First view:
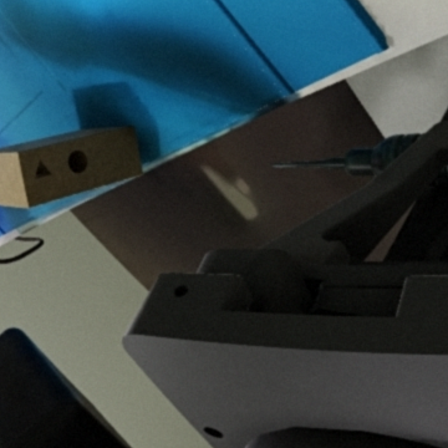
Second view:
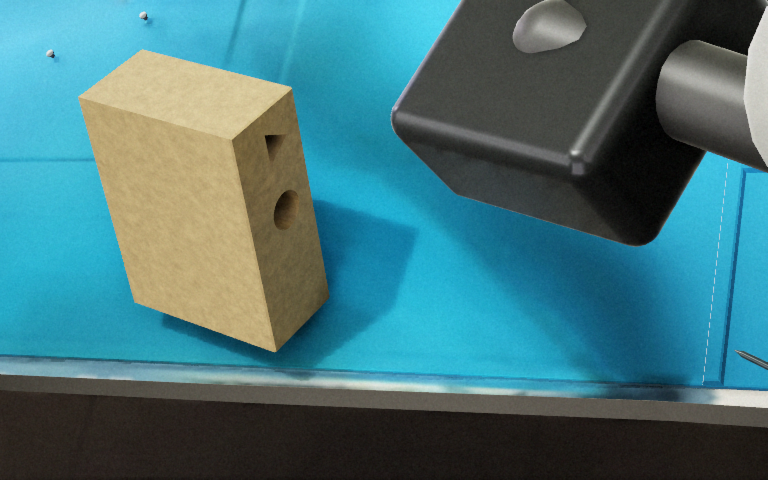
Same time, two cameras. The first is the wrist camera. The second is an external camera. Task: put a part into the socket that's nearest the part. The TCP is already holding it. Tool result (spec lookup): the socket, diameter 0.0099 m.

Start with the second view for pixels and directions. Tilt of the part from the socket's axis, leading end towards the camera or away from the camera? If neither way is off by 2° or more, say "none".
Towards

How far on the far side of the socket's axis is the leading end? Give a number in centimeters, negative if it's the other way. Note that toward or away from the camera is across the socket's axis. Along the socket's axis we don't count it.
-0.2

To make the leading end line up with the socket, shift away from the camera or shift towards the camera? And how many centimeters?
Away, 0.2 cm

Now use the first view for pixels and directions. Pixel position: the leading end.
[270, 165]

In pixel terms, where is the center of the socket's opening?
[77, 161]

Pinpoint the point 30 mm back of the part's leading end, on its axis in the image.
[357, 162]

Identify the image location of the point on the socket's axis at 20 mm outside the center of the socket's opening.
[103, 161]

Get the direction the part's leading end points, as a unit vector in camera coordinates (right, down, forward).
[-0.91, 0.06, 0.41]

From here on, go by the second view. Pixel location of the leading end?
[734, 349]

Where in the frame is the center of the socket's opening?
[286, 210]

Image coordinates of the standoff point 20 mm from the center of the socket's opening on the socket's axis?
[356, 231]

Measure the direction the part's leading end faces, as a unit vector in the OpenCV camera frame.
[-0.82, -0.41, 0.40]

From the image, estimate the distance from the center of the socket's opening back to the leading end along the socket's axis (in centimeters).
11.3 cm

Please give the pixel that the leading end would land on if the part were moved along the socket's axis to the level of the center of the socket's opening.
[280, 212]

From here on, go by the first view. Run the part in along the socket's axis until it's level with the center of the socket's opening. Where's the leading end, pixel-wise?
[77, 167]
